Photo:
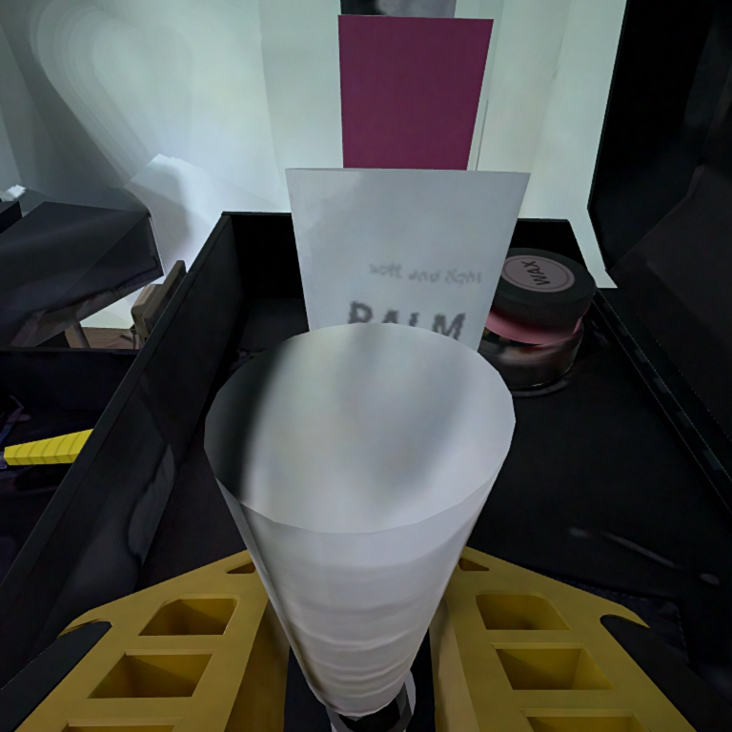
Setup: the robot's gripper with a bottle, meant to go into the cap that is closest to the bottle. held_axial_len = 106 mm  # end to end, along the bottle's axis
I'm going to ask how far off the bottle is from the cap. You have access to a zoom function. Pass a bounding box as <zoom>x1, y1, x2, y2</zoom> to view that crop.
<zoom>250, 492, 490, 732</zoom>
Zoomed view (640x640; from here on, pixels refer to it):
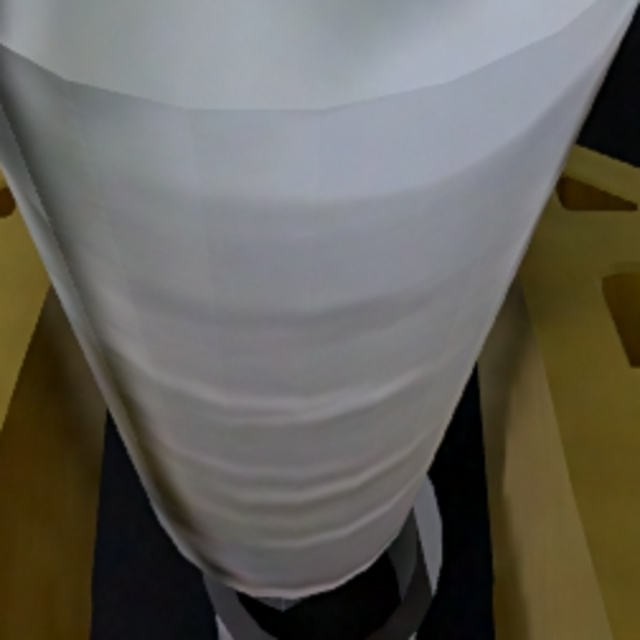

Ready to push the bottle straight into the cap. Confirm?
Not yet. Swing the bottle's rear end 4 deg to the far side, pivoting on its leading end. Move the bottle 4 mm right and 2 mm to the near side. Then slide it straight in.
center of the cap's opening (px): (320, 533)
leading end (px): (280, 500)
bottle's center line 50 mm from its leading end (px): (286, 306)
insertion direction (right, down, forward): [-0.02, 0.77, 0.64]
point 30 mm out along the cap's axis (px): (329, 413)
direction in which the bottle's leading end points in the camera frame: [-0.02, 0.72, 0.69]
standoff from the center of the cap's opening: 3 mm
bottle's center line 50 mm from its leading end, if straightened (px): (283, 260)
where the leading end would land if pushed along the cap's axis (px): (280, 511)
